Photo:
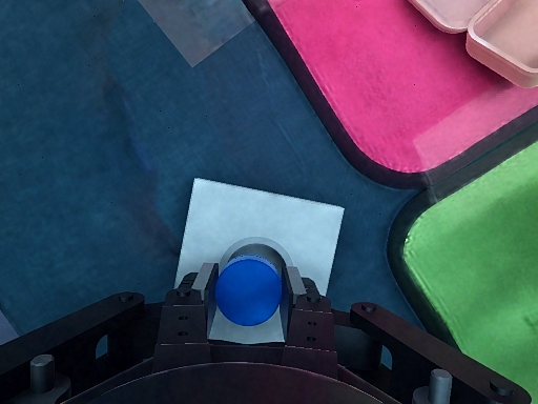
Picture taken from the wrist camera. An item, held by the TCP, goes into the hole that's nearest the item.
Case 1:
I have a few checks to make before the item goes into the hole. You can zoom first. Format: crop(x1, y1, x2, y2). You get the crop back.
crop(180, 210, 330, 360)
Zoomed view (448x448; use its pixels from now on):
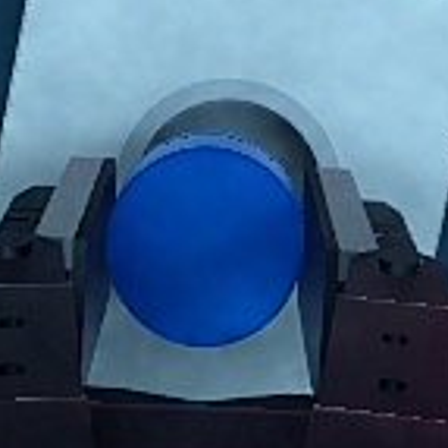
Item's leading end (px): [207, 226]
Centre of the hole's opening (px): [228, 192]
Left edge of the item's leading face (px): [112, 227]
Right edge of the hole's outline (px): [322, 192]
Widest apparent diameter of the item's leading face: 192 px
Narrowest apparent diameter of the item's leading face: 187 px
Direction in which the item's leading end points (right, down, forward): [-0.04, 0.02, 1.00]
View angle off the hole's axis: 14°
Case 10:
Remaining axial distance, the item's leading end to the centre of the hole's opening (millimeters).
Can't tell exactly from nearly end-on: about 11 to 34 mm. A side view would help.
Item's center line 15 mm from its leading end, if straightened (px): [204, 255]
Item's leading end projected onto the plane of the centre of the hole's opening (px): [210, 193]
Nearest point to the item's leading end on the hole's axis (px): [227, 225]
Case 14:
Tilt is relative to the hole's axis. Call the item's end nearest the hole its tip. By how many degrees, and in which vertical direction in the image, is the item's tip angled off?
5° down
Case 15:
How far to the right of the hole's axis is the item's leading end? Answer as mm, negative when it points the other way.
-3.1
